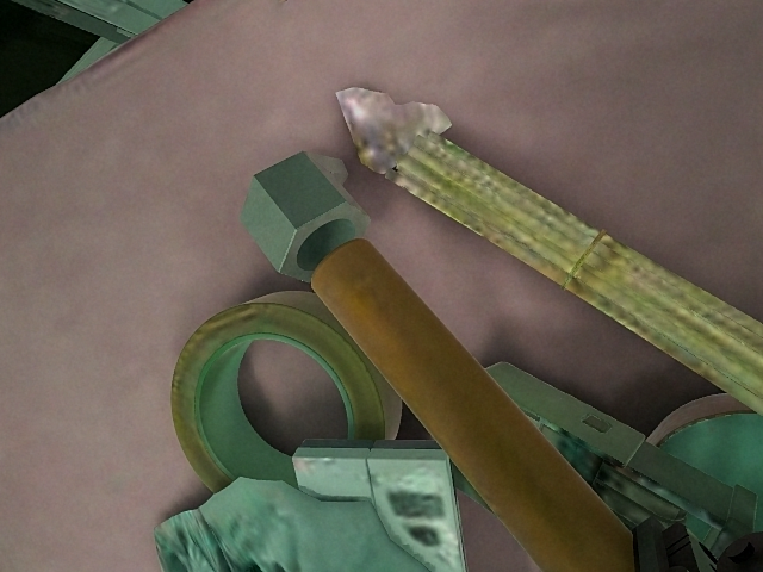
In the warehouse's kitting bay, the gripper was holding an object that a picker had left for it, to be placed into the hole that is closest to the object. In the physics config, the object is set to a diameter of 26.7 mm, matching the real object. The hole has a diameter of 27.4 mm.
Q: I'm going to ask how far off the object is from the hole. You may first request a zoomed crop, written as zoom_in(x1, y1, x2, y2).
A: zoom_in(160, 140, 520, 500)
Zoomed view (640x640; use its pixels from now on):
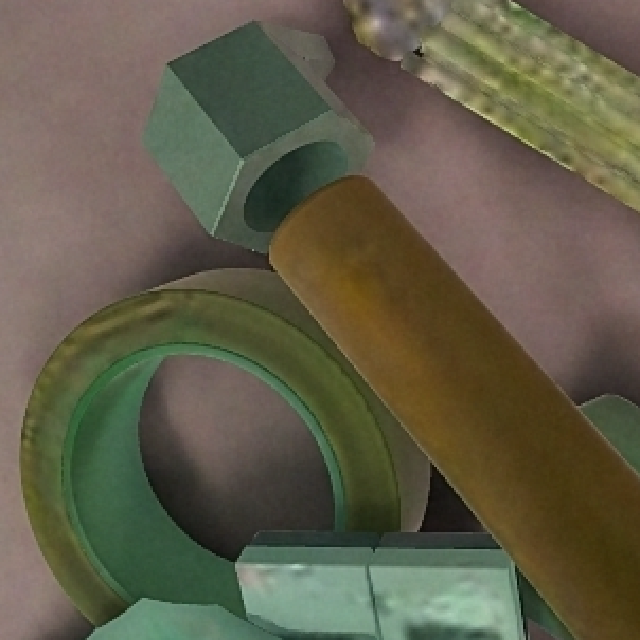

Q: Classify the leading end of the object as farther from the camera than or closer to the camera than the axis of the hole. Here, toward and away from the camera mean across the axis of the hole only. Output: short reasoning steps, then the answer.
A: Leading end at (319, 218), hole at (297, 188)
Gap along the axis ≈ 16.0 mm
Pushed straight in, it lands at (277, 166)
Its miss has a component of 29.2 px closer to the camera
Scale that way ≈ 2.48 px/mm
Offset = 29.2 / 2.48 = 11.8 mm
So: closer

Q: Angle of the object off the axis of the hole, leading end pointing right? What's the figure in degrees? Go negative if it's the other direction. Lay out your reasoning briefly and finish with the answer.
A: Leading end at (319, 218)
50 mm back along its center line: (480, 407)
If it were straight, that would be at (472, 408)
The difference has a component of 7.0 px right
At about 5.47 px/mm, that's 7.0 / 5.47 = 1.3 mm
Its rear end leans asin(1.3 / 50) = 1° that way, so its leading end points left
So: -1

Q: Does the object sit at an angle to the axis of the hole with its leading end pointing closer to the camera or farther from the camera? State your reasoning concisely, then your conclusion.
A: If it were straight, the object would be seen about 61° from end-on
It's seen about 66° from end-on
Its rear end leans 66 - 61 = 5° farther from the camera, so its leading end points closer to the camera
So: closer
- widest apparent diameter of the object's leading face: 131 px
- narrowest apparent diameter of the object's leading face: 52 px
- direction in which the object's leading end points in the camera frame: [-0.62, -0.71, 0.32]
